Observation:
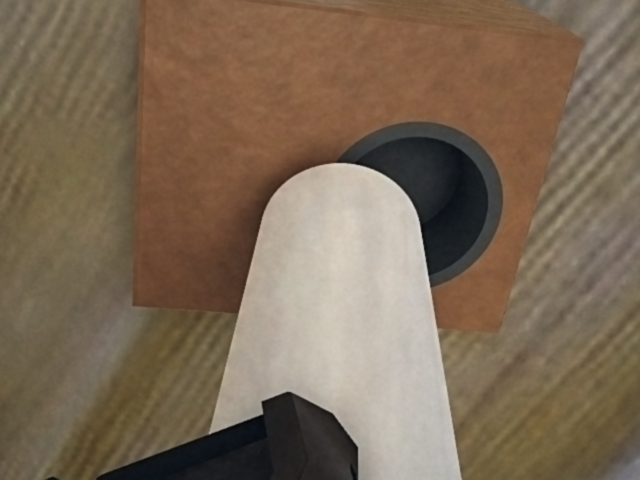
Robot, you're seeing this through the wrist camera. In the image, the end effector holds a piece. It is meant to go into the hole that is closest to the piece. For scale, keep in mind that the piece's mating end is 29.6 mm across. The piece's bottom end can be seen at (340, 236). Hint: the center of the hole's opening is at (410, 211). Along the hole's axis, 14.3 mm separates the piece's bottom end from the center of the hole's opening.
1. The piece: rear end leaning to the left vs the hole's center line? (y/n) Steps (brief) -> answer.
Leading end at (340, 236)
30 mm back along its center line: (336, 330)
If it were straight, that would be at (359, 327)
The difference has a component of 22.9 px to the left
At about 6.67 px/mm, that's 22.9 / 6.67 = 3.4 mm
Its rear end leans asin(3.4 / 30) = 7° that way, so its leading end points to the right
Answer: Yes
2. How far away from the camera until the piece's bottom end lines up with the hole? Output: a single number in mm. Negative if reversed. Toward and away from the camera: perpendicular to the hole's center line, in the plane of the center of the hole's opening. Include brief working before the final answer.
Leading end at (340, 236), hole at (410, 211)
Gap along the axis ≈ 14.3 mm
Pushed straight in, it lands at (333, 204)
Its miss has a component of 30.2 px nearer to the camera
Scale that way ≈ 4.42 px/mm
Offset = 30.2 / 4.42 = 6.8 mm
Answer: 6.8
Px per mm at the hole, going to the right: 4.9
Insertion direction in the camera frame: [-0.07, -0.46, 0.89]
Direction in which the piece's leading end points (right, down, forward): [0.04, -0.47, 0.88]
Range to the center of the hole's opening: 15.4 cm
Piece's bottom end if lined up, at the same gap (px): (424, 243)
